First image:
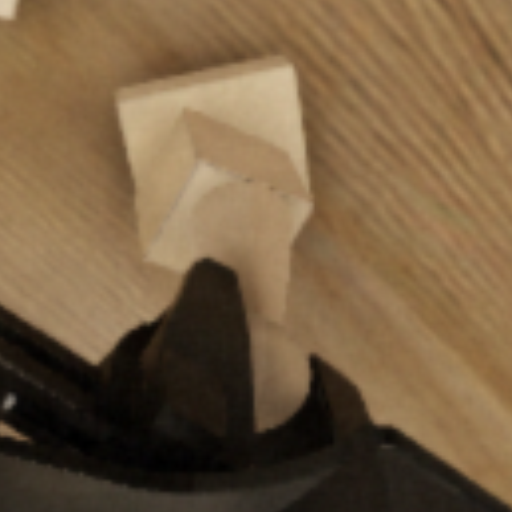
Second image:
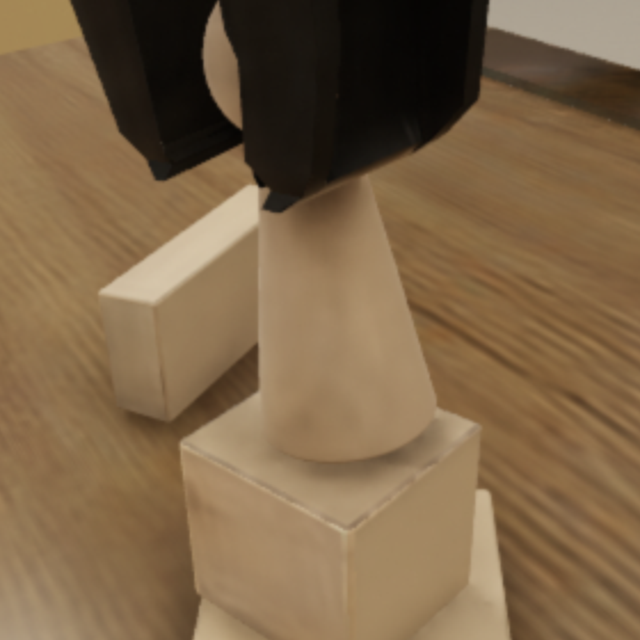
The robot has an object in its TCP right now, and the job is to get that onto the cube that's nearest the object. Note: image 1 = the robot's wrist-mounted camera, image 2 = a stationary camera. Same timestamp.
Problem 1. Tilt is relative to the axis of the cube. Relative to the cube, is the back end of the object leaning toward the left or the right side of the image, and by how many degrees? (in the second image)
Toward the left side, 6 degrees

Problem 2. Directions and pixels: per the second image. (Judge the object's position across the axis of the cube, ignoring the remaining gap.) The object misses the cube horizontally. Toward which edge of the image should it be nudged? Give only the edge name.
left

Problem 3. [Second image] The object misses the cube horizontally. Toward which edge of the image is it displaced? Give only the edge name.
right

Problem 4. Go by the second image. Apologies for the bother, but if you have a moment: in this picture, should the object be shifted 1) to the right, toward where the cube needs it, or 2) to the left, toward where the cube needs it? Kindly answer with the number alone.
2

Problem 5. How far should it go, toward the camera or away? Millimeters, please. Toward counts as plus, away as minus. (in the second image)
+2.2 mm
